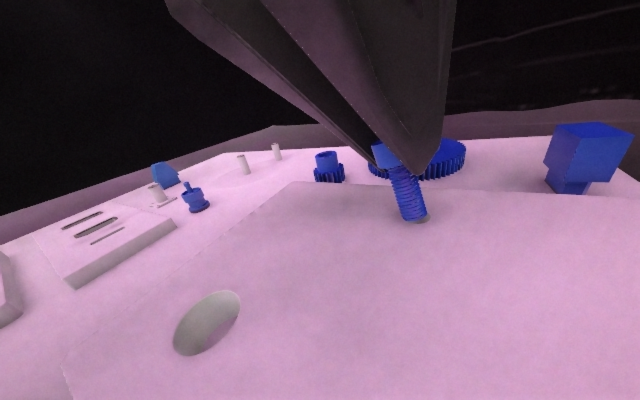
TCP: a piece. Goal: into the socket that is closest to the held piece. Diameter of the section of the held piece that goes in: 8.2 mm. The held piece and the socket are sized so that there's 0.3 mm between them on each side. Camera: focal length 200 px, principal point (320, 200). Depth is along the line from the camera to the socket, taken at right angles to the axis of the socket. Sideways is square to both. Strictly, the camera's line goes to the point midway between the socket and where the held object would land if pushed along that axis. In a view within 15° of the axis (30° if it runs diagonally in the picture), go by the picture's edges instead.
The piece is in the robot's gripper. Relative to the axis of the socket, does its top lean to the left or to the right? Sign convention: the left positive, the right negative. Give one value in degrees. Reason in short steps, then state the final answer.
Leading end at (414, 215)
20 mm back along its center line: (397, 161)
If it were straight, that would be at (416, 160)
The difference has a component of 18.8 px to the left
At about 3.53 px/mm, that's 18.8 / 3.53 = 5.3 mm
Its top leans asin(5.3 / 20) = 15° that way, so its leading end points to the right
Final answer: +15
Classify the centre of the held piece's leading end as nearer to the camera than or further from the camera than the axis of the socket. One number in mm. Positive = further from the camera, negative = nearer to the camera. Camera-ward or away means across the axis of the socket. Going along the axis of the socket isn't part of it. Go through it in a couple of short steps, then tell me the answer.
Leading end at (414, 215), socket at (416, 215)
Gap along the axis ≈ 2.9 mm
Pushed straight in, it lands at (414, 221)
Its miss has a component of 6.1 px nearer to the camera
Scale that way ≈ 1.63 px/mm
Offset = 6.1 / 1.63 = 3.7 mm
Final answer: -3.7
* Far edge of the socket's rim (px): (416, 208)
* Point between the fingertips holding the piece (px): (407, 158)
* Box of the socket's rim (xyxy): [402, 208, 430, 223]
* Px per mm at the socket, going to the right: 3.0
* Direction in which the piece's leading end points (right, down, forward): [0.40, 0.88, 0.28]
